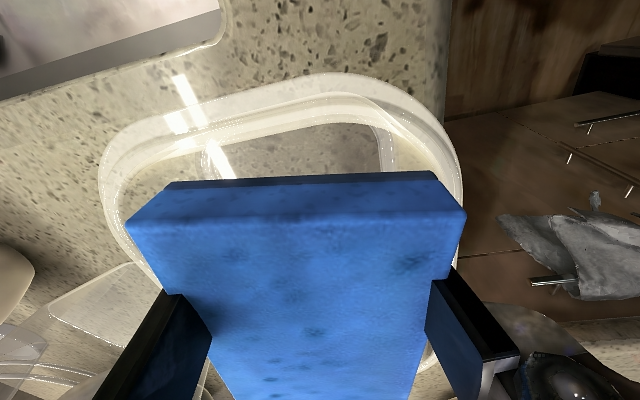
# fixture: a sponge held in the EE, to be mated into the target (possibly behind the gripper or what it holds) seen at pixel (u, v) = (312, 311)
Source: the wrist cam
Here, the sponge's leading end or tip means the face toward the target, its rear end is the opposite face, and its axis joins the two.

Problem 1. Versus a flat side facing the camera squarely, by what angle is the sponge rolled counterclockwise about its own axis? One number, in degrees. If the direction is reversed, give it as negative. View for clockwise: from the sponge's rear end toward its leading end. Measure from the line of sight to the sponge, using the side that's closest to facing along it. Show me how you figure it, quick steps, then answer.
Across its leading end, its midline runs from (223, 300) to (406, 299)
Square to the camera, that would run from (221, 293) to (404, 306)
So it's rolled about 7° counterclockwise
Final answer: 7
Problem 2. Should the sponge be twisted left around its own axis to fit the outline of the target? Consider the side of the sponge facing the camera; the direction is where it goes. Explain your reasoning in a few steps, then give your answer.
Across its leading end, its midline runs from (223, 300) to (406, 299)
Matched to the target, that would run from (229, 309) to (407, 288)
So it's rolled about 10° right
Final answer: Yes
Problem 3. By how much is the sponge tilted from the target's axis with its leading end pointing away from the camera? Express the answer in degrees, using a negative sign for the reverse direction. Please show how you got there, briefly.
If it were straight, the sponge would be seen about 58° from end-on
It's seen about 55° from end-on
Its rear end leans 58 - 55 = 3° closer to the camera, so its leading end points farther from the camera
Final answer: 3
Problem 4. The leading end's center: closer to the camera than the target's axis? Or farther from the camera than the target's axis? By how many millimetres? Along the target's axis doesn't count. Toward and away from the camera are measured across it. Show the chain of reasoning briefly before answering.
Leading end at (312, 299), target at (312, 311)
Gap along the axis ≈ 9.4 mm
Pushed straight in, it lands at (314, 279)
Its miss has a component of 32.0 px closer to the camera
Scale that way ≈ 1.29 px/mm
Offset = 32.0 / 1.29 = 24.8 mm
Final answer: 24.8 mm closer
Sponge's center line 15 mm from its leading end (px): (310, 338)
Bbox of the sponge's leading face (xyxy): [168, 167, 433, 366]
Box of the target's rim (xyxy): [117, 124, 447, 382]
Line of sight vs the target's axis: 60°
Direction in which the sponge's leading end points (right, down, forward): [0.04, -0.54, 0.84]
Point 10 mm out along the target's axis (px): (310, 332)
